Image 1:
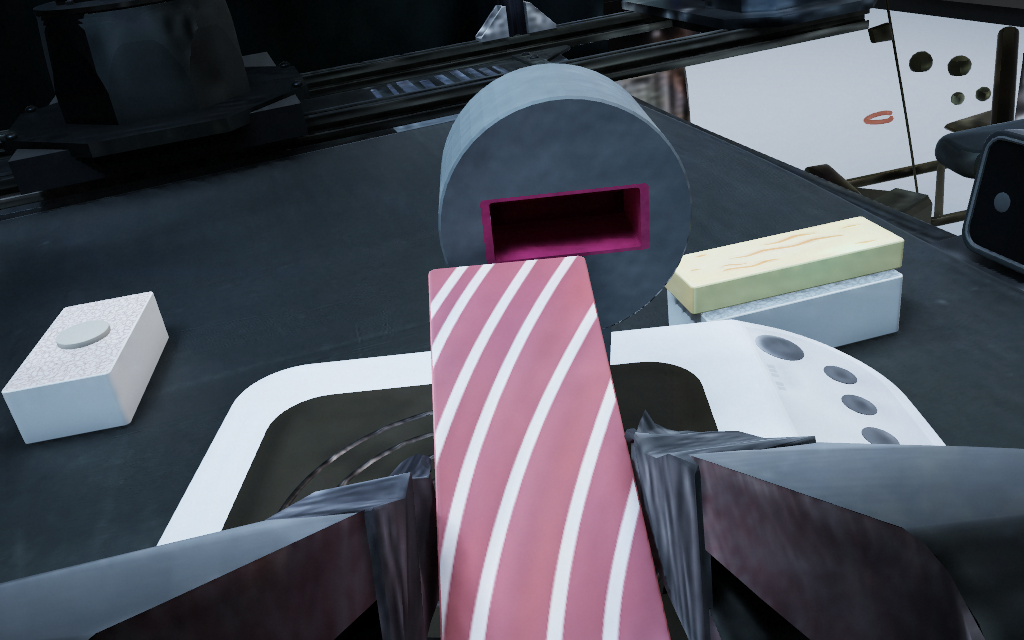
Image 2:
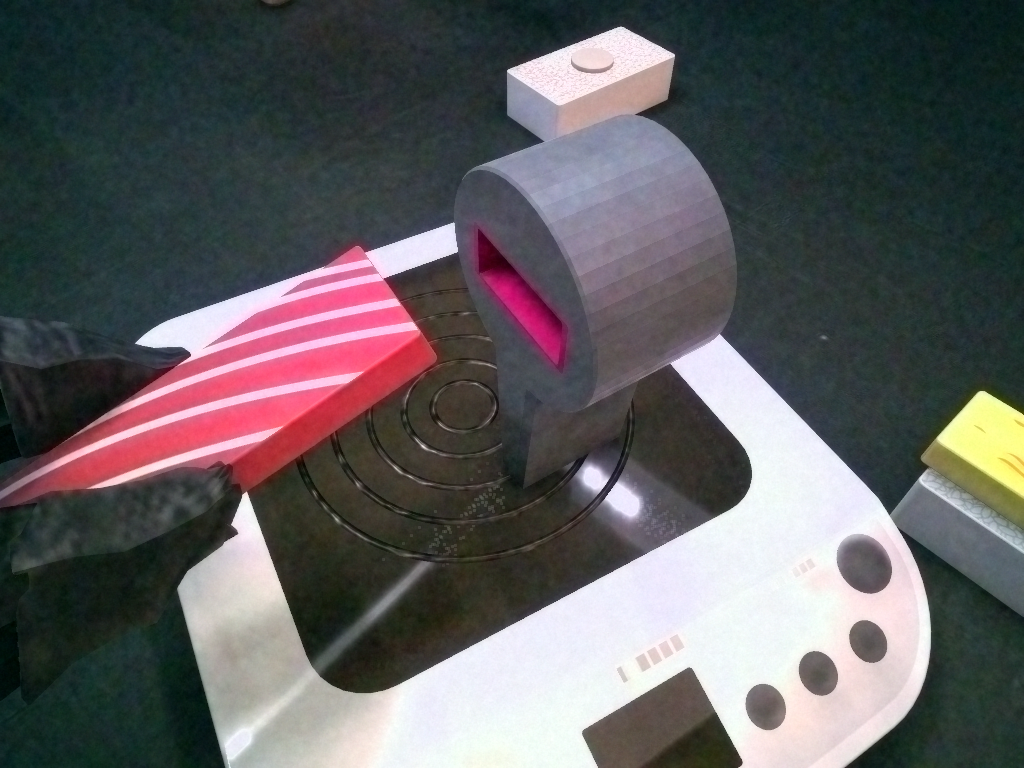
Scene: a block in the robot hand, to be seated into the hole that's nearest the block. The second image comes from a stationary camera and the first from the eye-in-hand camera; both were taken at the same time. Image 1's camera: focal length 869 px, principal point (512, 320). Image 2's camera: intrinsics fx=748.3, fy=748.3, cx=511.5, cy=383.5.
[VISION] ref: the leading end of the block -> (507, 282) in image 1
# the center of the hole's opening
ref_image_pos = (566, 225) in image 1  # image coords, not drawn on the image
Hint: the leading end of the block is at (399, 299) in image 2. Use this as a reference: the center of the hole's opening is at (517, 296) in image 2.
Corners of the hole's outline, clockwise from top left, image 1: (488, 203), (639, 187), (641, 246), (495, 262)
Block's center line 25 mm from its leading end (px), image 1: (522, 396)
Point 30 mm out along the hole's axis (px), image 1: (589, 295)
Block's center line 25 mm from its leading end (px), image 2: (281, 379)
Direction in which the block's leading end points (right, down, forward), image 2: [0.81, -0.57, 0.10]
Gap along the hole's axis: 17.5 mm
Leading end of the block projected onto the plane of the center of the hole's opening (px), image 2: (483, 264)
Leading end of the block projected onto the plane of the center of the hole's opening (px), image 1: (502, 242)

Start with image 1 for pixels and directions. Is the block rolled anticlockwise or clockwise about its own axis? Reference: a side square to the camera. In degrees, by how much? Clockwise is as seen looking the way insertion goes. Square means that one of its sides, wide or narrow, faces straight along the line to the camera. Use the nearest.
2° clockwise

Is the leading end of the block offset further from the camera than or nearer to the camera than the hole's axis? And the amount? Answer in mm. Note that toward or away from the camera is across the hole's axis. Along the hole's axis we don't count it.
0.6 mm further

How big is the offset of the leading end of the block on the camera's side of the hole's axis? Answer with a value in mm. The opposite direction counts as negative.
-0.6

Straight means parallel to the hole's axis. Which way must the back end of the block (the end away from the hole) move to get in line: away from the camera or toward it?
Toward it

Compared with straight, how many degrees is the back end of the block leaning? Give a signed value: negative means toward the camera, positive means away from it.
+17°

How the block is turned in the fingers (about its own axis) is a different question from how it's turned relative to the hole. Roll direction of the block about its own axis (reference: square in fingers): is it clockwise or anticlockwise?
Clockwise

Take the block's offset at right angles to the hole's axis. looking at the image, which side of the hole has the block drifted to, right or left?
left

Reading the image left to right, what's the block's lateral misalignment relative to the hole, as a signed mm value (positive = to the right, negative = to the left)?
-11.9 mm
